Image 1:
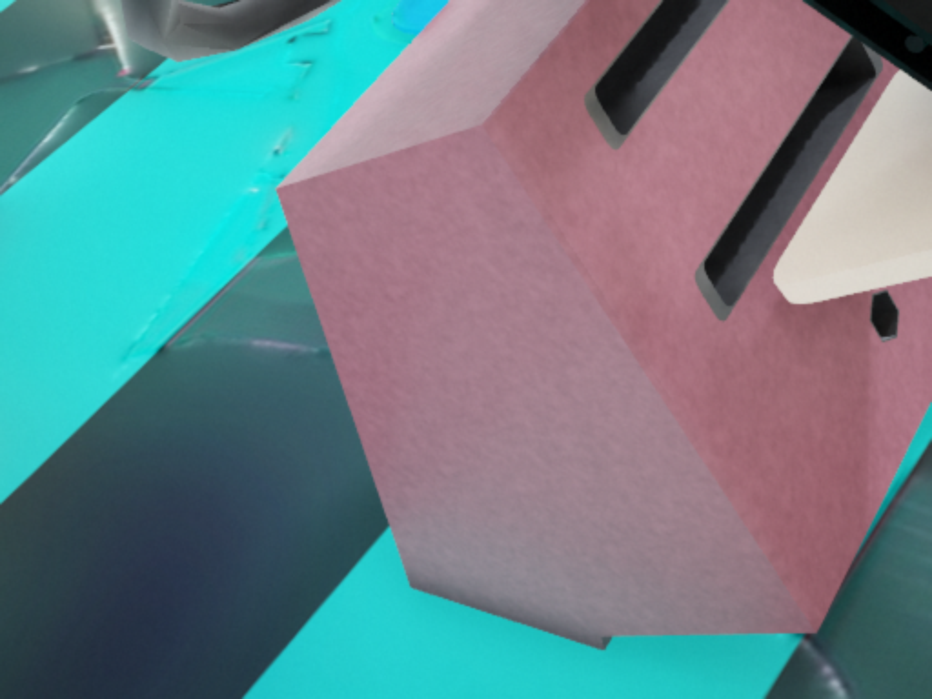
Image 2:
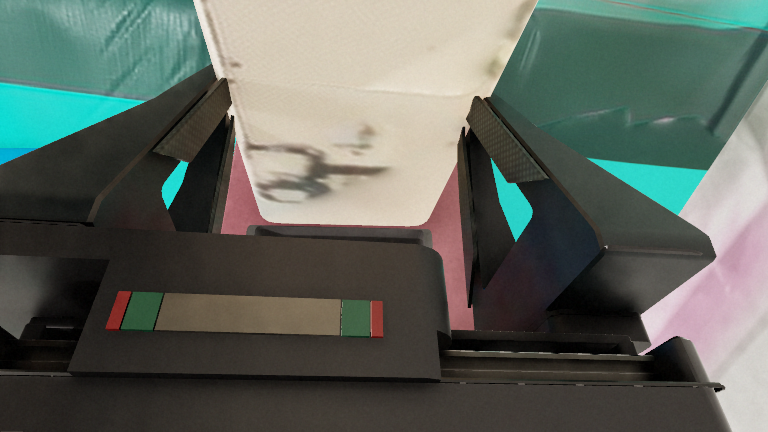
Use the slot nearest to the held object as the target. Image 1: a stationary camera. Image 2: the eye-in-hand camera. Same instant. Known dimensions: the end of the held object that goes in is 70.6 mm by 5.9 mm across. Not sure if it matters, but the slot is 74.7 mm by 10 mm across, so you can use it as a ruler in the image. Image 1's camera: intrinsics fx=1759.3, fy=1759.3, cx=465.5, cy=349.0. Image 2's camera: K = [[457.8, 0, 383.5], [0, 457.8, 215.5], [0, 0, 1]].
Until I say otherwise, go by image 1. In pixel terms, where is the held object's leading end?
(841, 178)

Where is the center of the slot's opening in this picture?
(796, 162)

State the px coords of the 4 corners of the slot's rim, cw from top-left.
(855, 31), (878, 73), (729, 311), (701, 266)

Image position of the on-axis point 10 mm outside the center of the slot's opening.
(842, 151)

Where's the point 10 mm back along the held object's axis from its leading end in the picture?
(887, 165)

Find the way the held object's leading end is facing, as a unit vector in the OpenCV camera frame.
[-0.64, 0.16, 0.75]

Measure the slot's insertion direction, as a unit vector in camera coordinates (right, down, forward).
[-0.69, 0.13, 0.71]

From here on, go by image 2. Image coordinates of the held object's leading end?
(345, 219)

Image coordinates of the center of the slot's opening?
(340, 237)

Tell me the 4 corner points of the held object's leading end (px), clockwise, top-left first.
(270, 211), (418, 215), (419, 227), (269, 224)

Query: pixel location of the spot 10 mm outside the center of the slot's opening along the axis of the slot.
(341, 226)

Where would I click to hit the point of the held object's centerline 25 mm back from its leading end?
(349, 191)

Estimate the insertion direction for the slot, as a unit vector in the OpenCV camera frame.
[-0.09, 0.51, 0.86]

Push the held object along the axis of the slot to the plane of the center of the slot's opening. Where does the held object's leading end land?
(345, 229)

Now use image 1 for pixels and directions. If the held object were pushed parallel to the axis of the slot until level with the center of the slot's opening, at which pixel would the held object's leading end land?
(803, 187)

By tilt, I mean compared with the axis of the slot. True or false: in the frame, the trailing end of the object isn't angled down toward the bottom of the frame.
True

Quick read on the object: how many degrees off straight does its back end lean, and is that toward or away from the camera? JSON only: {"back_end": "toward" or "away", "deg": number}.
{"back_end": "toward", "deg": 3.1}

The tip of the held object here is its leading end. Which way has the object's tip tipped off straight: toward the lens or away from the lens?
Away from the lens, by 3.1°.

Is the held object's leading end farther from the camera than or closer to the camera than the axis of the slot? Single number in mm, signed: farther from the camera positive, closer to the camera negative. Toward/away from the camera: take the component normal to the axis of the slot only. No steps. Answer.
0

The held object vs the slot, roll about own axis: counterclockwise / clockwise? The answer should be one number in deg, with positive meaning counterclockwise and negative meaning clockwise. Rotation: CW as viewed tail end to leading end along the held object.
0.8

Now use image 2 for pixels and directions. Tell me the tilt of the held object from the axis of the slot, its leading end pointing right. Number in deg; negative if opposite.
-1.4
